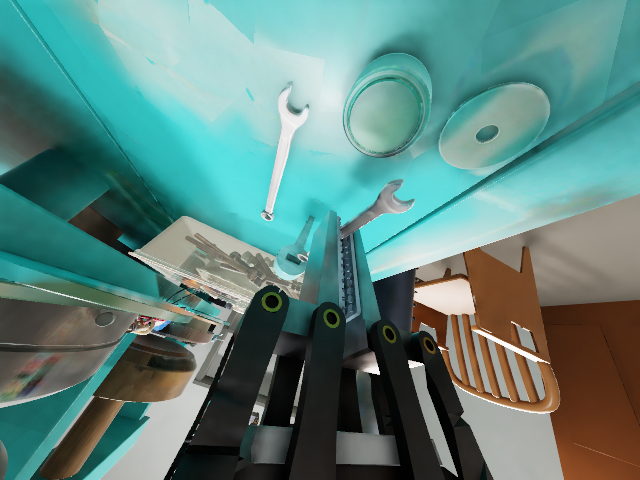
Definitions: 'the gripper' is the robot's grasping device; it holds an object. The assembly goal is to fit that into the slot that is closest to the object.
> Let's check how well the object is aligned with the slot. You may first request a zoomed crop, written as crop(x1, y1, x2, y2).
crop(250, 200, 350, 300)
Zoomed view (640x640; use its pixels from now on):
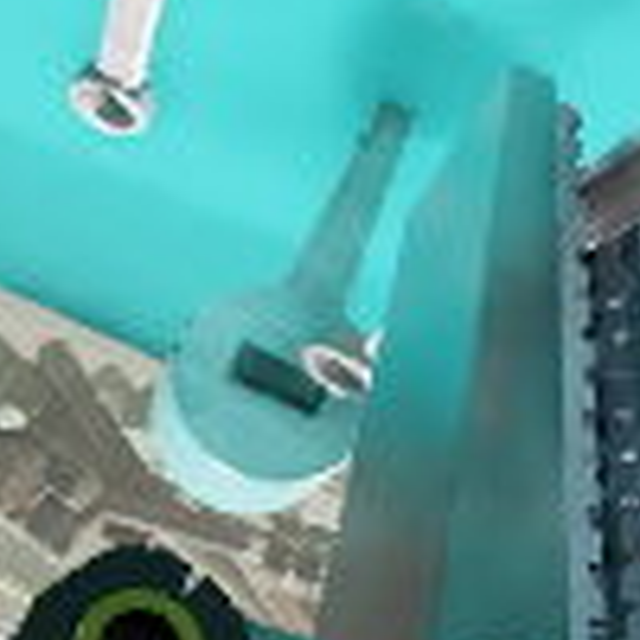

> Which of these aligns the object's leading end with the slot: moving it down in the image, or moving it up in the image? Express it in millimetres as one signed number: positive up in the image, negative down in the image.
-1.4

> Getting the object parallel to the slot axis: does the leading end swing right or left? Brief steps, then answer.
Leading end at (330, 372)
50 mm back along its center line: (492, 258)
If it were straight, that would be at (461, 225)
The difference has a component of 32.3 px right
At about 9.24 px/mm, that's 32.3 / 9.24 = 3.5 mm
Its rear end leans asin(3.5 / 50) = 4° that way, so its leading end points left
Answer: Right

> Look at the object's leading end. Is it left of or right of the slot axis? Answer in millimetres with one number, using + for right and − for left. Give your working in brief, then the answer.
Leading end at (330, 372), slot at (278, 379)
Gap along the axis ≈ 1.3 mm
Pushed straight in, it lands at (328, 375)
Its miss has a component of 49.6 px right
Scale that way ≈ 7.17 px/mm
Offset = 49.6 / 7.17 = 6.9 mm
Answer: 6.9

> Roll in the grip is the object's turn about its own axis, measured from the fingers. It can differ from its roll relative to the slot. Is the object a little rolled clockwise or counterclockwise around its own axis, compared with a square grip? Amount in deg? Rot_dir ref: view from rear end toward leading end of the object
Clockwise, 18°

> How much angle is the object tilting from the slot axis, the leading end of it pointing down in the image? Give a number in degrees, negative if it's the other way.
-3

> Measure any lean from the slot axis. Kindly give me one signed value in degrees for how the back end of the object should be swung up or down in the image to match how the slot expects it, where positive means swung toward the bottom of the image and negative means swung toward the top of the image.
-3°

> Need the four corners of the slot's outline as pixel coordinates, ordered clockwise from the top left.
(241, 339), (331, 381), (315, 420), (223, 377)

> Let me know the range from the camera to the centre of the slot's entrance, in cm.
16.7 cm

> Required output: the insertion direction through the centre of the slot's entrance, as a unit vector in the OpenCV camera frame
[-0.35, 0.38, 0.86]

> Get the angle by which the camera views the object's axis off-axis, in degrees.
24°
